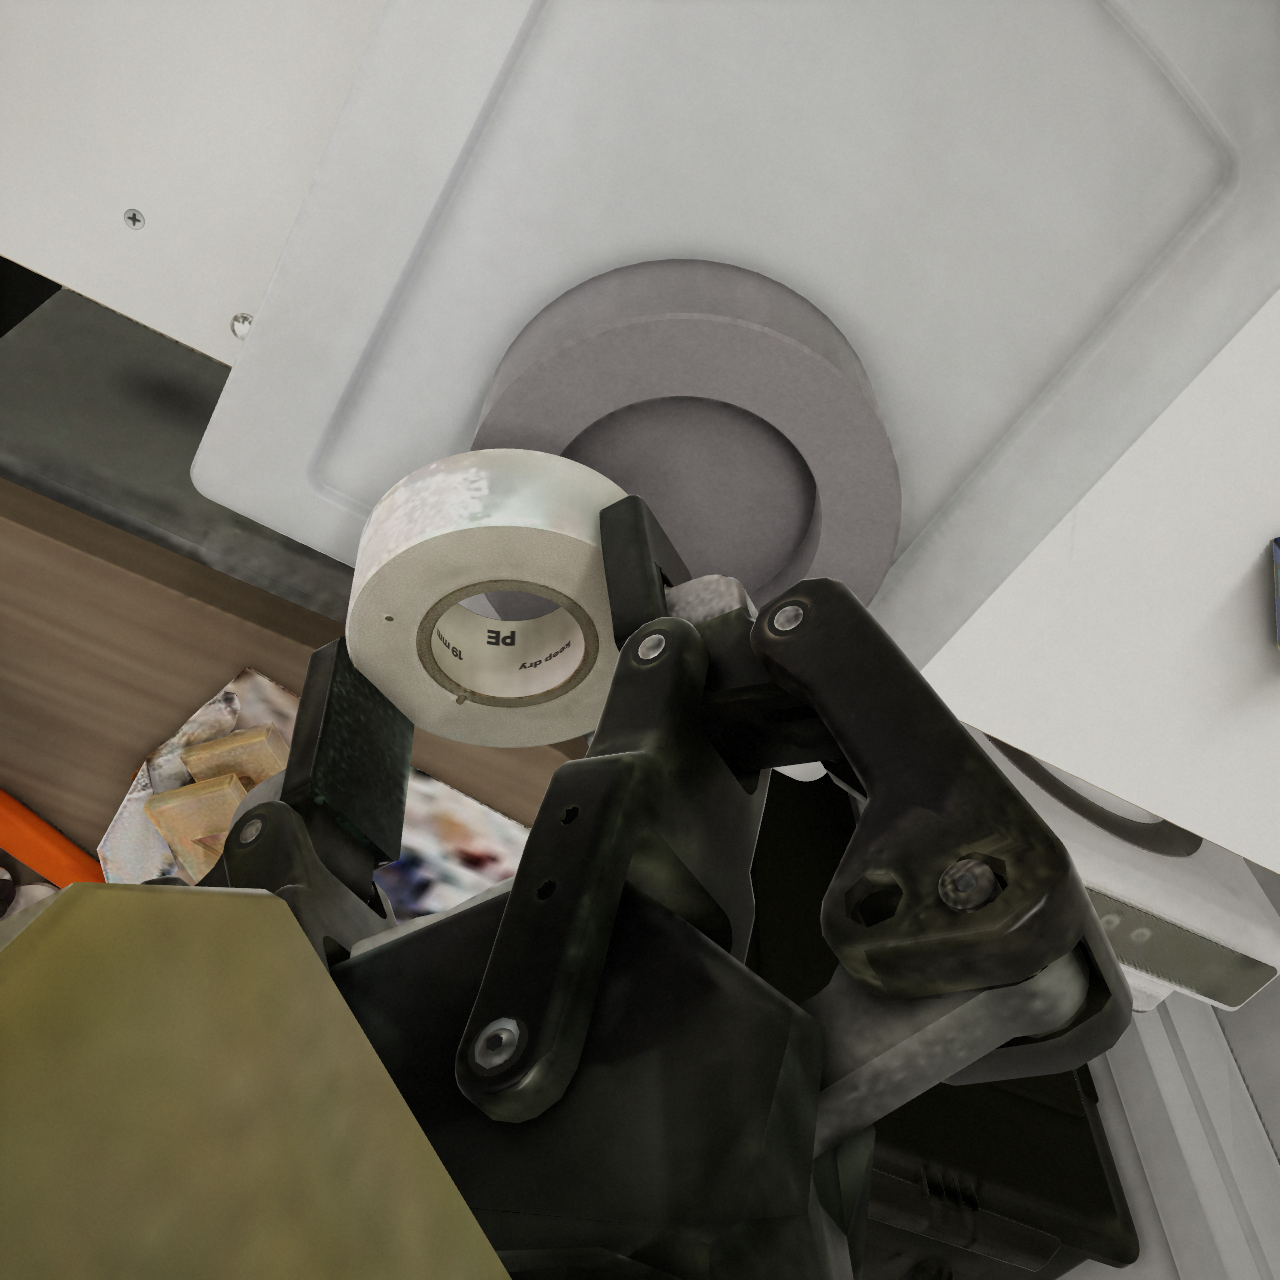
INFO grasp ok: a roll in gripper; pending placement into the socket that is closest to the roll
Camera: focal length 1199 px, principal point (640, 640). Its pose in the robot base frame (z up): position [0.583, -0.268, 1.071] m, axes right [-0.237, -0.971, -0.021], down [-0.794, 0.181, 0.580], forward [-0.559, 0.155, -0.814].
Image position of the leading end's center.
(510, 569)
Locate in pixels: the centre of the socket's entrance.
(679, 527)
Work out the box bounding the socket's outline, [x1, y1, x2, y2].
[538, 396, 821, 642]
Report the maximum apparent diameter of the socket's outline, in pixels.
282
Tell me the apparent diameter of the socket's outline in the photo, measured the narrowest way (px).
245
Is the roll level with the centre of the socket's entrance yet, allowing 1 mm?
No
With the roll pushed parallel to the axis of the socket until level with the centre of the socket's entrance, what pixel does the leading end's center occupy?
(526, 490)
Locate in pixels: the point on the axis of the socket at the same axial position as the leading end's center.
(680, 608)
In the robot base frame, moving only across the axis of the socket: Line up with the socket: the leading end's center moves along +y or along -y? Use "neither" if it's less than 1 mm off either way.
-y
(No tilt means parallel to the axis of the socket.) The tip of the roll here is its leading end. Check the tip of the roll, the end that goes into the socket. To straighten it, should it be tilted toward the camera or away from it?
Away from it
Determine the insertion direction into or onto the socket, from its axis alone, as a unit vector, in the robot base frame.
[0.00, 0.00, -1.00]
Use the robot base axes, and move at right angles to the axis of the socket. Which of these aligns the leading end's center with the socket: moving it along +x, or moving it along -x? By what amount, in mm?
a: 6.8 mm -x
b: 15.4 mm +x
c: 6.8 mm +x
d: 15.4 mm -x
d
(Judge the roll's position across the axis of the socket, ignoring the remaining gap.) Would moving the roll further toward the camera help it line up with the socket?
No
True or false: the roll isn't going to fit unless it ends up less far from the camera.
False
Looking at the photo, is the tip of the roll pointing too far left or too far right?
It's pointing too far left.
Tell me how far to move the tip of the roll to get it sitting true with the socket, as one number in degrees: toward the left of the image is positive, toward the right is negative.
-5°
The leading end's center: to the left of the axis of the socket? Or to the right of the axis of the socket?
Left
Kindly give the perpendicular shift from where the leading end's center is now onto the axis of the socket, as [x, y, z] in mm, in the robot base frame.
[-15.4, -28.3, 0.0]
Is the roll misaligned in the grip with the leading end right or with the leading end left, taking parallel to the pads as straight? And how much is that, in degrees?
4° right
